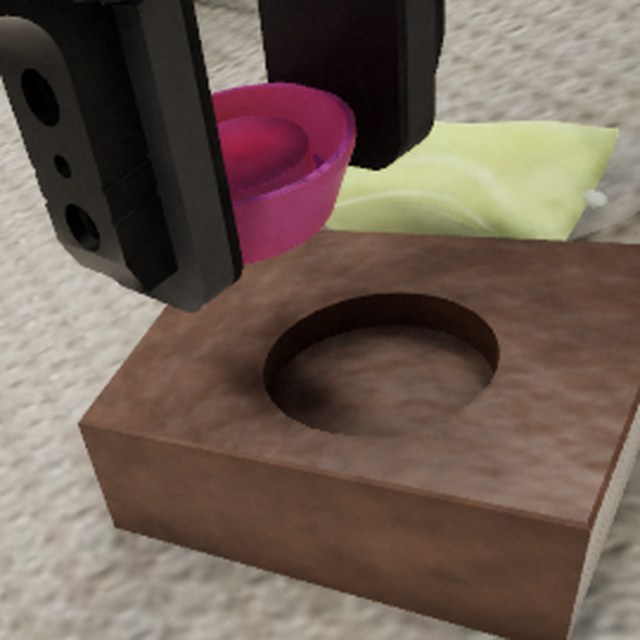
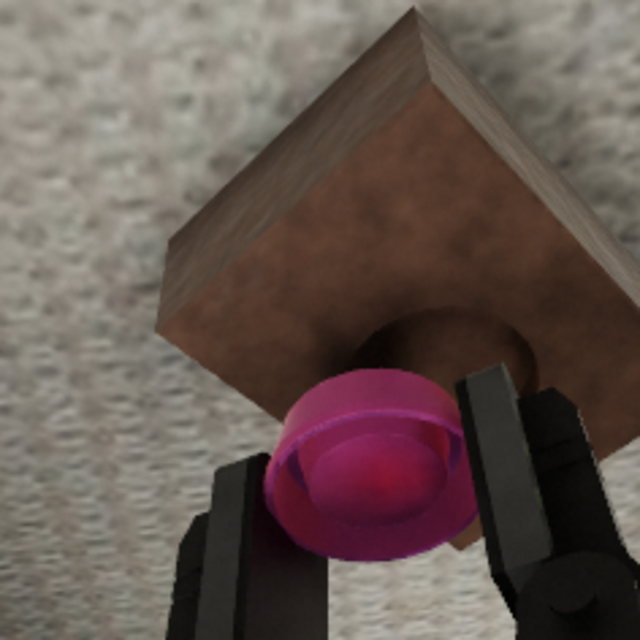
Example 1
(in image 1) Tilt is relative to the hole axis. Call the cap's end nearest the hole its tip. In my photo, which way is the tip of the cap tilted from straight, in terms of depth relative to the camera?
Away from the camera
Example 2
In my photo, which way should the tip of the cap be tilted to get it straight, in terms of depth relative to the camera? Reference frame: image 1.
Toward the camera
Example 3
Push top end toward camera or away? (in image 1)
away
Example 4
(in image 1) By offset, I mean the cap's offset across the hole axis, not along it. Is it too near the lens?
No
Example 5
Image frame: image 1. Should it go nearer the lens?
Yes
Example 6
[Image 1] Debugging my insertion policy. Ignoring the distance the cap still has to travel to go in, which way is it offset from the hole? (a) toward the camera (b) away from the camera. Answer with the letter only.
b
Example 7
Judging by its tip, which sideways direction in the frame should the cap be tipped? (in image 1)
Right
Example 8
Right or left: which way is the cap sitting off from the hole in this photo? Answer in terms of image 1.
left
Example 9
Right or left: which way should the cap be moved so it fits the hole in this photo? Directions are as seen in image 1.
right
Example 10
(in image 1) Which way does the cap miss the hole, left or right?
left
